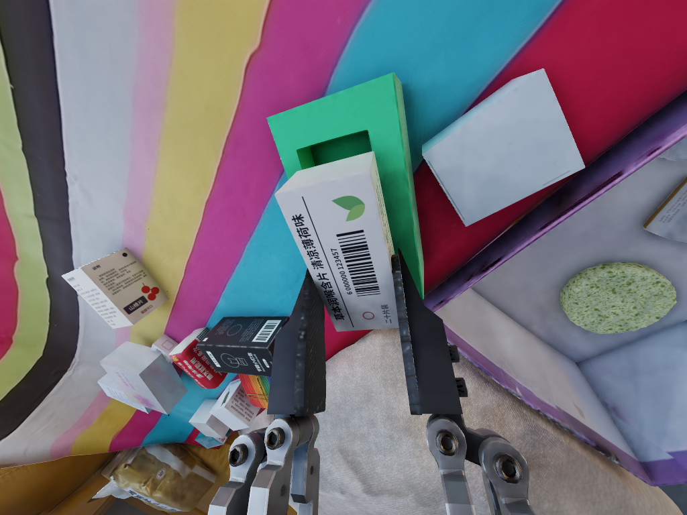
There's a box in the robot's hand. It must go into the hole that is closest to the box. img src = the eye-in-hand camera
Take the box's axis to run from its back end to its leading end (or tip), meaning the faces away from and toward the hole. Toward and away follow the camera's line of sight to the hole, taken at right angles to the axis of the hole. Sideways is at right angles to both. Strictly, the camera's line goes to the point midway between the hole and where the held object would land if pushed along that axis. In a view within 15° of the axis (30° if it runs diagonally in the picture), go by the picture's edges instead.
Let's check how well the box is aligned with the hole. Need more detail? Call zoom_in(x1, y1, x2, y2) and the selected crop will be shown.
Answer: zoom_in(200, 20, 530, 350)
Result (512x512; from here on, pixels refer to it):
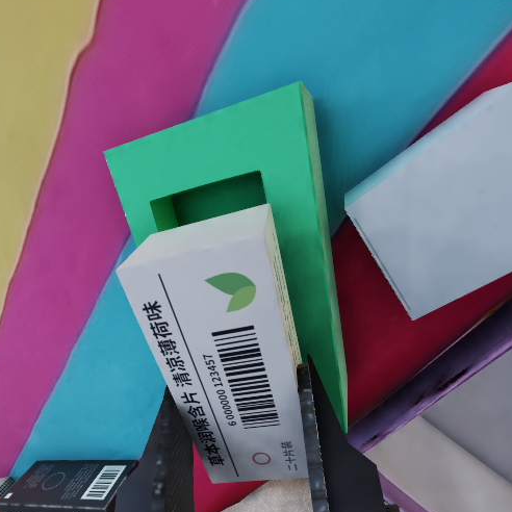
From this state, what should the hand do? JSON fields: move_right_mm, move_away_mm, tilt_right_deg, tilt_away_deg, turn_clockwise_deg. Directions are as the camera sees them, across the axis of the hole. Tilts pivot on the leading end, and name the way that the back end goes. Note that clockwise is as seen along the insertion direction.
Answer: {"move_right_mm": -7.0, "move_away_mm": -3.1, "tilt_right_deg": -9, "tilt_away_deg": -2, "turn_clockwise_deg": 0}
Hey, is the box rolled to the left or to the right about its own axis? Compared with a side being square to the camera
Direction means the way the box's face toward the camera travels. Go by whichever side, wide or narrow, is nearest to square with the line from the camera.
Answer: left
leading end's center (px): (242, 337)
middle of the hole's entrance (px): (232, 310)
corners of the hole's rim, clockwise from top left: (147, 200), (260, 168), (304, 403), (213, 408)
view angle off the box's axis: 32°
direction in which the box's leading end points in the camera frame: [0.15, -0.59, 0.80]
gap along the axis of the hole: 6.5 mm
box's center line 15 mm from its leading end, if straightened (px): (229, 360)
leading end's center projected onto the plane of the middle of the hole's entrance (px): (246, 328)
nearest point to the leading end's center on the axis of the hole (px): (227, 318)
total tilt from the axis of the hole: 9°
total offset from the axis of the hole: 7.6 mm
